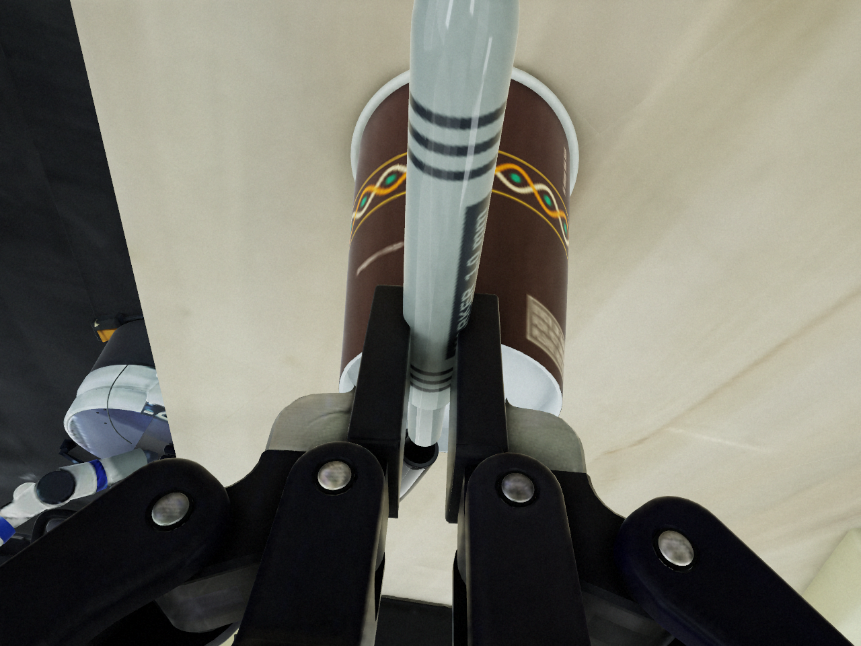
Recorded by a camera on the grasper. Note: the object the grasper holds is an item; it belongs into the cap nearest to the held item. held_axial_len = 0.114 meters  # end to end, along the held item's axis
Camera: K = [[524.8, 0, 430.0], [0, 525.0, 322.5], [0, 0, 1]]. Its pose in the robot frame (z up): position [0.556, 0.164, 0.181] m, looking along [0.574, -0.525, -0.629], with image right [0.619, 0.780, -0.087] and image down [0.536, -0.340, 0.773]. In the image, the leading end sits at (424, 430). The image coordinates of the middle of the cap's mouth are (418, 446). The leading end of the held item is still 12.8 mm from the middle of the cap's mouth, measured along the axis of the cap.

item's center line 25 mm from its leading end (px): (428, 388)
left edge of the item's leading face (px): (407, 429)
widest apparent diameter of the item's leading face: 34 px
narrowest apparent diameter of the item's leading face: 31 px
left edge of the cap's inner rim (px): (400, 443)
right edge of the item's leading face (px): (441, 431)
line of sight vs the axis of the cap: 29.5°
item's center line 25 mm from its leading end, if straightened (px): (456, 383)
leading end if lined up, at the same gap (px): (431, 426)
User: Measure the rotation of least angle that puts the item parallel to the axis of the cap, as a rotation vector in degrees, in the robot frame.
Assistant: [-5, -3, -15]
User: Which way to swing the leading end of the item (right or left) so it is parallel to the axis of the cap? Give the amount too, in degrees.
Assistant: 15.0° left
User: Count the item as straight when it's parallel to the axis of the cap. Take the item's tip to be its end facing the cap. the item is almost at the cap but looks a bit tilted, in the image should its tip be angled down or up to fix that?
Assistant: its tip should be angled down.
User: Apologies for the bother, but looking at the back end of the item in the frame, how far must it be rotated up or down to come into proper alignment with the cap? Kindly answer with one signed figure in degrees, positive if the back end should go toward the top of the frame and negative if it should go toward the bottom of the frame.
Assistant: +4.3°
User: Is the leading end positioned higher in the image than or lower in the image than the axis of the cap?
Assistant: lower
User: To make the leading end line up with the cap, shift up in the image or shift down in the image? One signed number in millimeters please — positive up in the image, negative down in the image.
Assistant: 1.4
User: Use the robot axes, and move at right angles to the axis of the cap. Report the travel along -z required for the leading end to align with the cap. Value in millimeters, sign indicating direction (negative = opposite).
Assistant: 1.6
